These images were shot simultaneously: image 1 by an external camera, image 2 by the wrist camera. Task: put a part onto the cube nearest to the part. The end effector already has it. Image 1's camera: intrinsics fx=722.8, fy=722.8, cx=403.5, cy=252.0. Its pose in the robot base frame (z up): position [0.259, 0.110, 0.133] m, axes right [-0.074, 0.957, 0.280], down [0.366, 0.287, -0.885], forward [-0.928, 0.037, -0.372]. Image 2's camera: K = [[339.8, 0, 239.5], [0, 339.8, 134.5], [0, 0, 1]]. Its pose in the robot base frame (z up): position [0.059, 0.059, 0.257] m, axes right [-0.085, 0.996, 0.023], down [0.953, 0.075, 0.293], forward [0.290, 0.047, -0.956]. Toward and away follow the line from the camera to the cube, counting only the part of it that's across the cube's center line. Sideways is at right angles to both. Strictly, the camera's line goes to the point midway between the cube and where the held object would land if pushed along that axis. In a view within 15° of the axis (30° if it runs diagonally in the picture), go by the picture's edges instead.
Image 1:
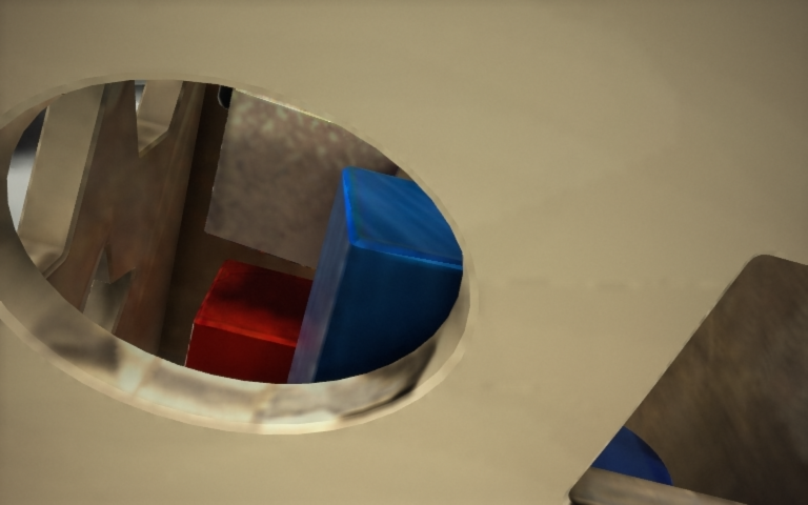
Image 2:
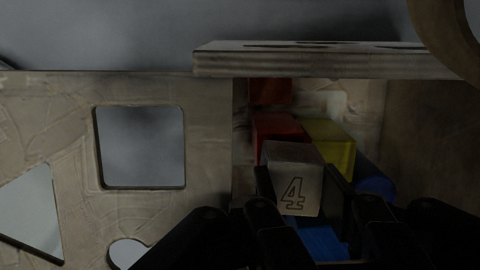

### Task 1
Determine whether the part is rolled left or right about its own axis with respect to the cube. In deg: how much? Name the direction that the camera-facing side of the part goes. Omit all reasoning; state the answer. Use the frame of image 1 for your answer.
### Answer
Left, 6.8°
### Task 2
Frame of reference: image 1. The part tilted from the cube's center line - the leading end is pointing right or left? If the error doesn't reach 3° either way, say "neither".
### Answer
neither
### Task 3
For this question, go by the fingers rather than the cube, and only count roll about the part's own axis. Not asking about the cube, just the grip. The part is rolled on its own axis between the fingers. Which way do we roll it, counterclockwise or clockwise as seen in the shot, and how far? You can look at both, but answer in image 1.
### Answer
Counterclockwise, 7.6°
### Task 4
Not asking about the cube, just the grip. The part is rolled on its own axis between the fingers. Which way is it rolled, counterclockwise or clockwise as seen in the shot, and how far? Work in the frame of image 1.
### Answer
Clockwise, 7.6°
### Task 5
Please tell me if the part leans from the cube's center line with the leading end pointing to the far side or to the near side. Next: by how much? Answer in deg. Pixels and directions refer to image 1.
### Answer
Far side, 3.8°
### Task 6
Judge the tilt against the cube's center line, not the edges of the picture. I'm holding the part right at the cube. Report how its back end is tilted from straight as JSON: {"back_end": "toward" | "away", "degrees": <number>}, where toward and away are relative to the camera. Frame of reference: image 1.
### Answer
{"back_end": "toward", "degrees": 3.8}
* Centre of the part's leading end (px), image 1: x=300, y=228
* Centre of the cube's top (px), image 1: x=280, y=302
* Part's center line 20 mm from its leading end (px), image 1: x=326, y=134
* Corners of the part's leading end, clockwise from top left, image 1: x=251, y=180, x=382, y=224, x=359, y=287, x=201, y=234
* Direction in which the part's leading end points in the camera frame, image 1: [-0.30, 0.85, 0.43]
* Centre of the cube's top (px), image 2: x=280, y=155
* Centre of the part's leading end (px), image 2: x=284, y=165
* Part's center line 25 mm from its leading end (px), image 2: x=293, y=187
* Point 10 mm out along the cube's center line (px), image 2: x=282, y=161
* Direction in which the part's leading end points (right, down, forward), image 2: [-0.04, -0.36, 0.93]
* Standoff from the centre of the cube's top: 16.7 mm
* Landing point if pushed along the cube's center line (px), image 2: x=280, y=154
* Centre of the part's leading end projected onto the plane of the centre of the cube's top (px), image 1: x=282, y=302
